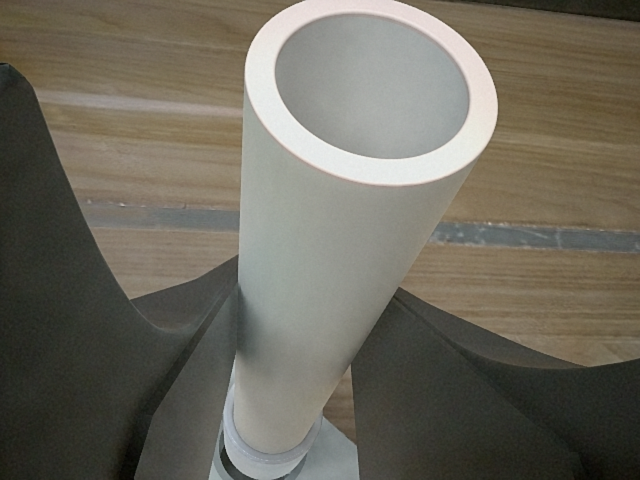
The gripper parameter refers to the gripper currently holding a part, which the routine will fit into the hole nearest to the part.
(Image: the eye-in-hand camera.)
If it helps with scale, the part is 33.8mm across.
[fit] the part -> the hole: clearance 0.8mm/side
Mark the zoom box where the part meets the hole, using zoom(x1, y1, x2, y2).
zoom(170, 270, 380, 480)
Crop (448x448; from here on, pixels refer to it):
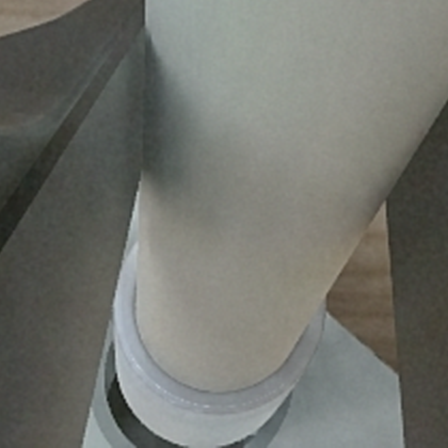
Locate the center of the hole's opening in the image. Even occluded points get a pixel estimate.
(192, 372)
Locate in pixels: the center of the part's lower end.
(205, 352)
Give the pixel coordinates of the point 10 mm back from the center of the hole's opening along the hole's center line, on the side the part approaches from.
(195, 361)
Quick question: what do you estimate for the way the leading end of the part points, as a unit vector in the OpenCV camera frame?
[-0.14, 0.49, 0.86]
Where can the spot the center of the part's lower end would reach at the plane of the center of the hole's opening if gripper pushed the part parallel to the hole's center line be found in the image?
(199, 376)
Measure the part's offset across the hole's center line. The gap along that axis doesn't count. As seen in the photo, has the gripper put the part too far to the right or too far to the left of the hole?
It has put it too far to the right.
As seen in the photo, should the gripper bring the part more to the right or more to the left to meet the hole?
It should bring it more to the left.
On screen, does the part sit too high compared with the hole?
No
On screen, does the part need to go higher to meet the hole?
Yes
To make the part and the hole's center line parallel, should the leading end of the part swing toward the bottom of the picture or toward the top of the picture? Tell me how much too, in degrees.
2° down
